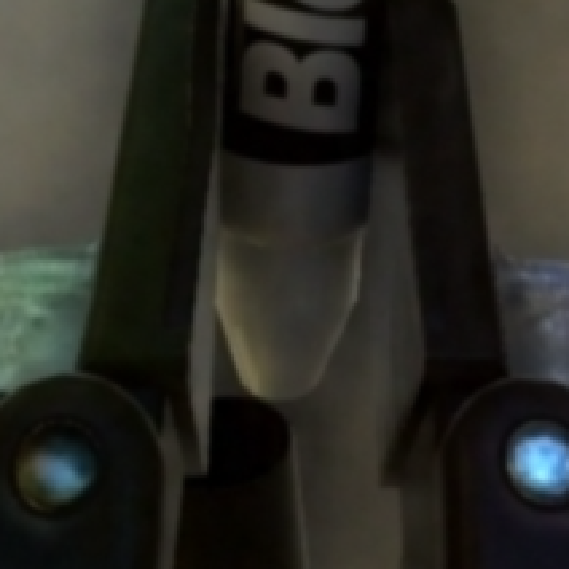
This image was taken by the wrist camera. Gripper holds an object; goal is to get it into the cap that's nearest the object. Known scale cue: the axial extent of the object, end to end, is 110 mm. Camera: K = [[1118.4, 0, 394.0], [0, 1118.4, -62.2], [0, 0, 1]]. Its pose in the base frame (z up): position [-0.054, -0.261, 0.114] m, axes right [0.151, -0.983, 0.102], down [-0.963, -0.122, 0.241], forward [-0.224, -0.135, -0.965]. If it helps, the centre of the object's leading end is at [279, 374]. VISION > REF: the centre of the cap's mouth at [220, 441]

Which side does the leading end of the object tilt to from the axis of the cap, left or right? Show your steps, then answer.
Leading end at [279, 374]
30 mm back along its center line: [297, 103]
If it were straight, that would be at [271, 100]
The difference has a component of 24.9 px right
At about 10.49 px/mm, that's 24.9 / 10.49 = 2.4 mm
Its tail end leans asin(2.4 / 30) = 5° that way, so its leading end points left
Answer: left
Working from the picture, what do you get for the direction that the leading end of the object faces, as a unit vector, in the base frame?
[-1.00, -0.07, -0.02]
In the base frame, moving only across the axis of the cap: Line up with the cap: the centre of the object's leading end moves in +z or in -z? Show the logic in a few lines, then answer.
Move right ≈ -6.4 mm, along [0.15, -0.99, -0.05]
Move away from the camera ≈ 3.4 mm, along [-0.01, 0.04, -1.00]
z: -6.4 × -0.05 + 3.4 × -1.0 = -3.1 mm
Answer: -z
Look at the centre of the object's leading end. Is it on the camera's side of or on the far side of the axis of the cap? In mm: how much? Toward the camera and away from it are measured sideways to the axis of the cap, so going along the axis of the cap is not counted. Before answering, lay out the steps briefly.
Leading end at [279, 374], cap at [220, 441]
Gap along the axis ≈ 9.7 mm
Pushed straight in, it lands at [281, 456]
Its miss has a component of 21.7 px towards the camera
Scale that way ≈ 6.39 px/mm
Offset = 21.7 / 6.39 = 3.4 mm
Answer: 3.4 mm to the camera's side
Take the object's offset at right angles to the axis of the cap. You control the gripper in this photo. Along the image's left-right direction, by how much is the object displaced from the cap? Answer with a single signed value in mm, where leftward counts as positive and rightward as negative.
-6.4 mm
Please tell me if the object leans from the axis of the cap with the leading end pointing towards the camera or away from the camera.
away
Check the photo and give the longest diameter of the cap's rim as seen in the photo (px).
140
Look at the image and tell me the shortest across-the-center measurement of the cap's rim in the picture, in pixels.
91
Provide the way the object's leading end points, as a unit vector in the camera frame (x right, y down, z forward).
[-0.08, 0.96, 0.26]
